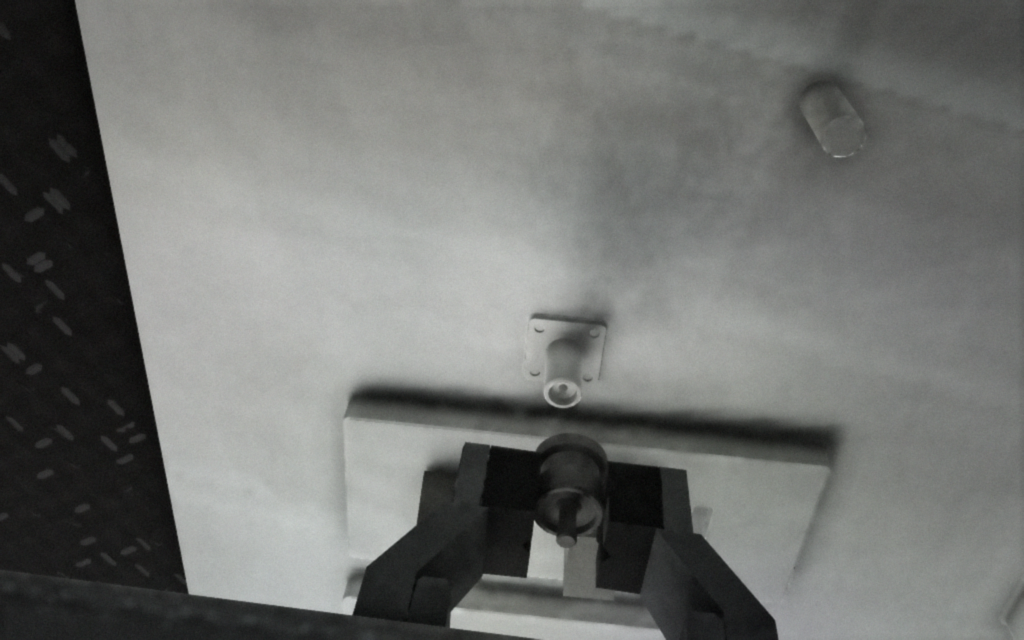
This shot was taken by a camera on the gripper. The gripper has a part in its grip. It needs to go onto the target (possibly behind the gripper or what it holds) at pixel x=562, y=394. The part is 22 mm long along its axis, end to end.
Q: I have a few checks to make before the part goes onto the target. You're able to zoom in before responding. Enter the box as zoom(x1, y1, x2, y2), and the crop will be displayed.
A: zoom(450, 370, 690, 610)
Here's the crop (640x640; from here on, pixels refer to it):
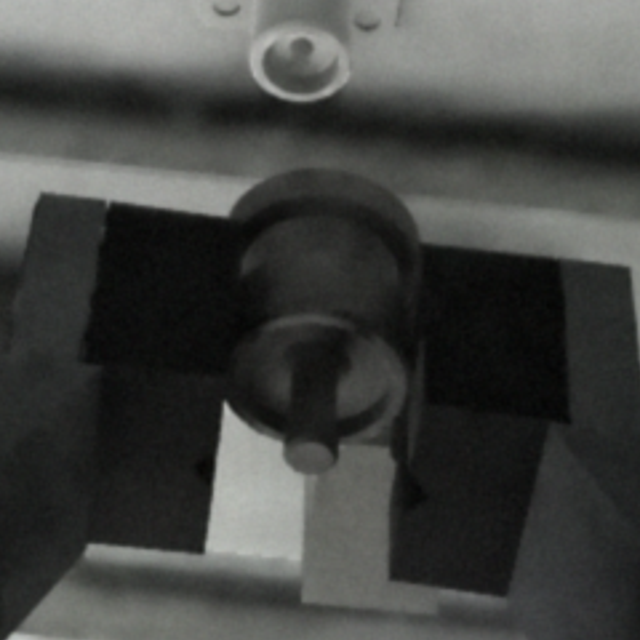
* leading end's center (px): (321, 240)
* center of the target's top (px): (300, 64)
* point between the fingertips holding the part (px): (321, 280)
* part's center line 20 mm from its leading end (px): (311, 437)
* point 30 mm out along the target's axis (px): (291, 329)
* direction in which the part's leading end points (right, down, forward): [0.09, -0.54, 0.84]
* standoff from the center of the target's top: 17.8 mm
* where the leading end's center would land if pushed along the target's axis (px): (324, 91)
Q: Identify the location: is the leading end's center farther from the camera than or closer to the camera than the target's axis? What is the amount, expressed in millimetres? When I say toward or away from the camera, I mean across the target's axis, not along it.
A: farther, 2.7 mm
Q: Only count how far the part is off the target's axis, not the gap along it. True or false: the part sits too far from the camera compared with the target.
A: True
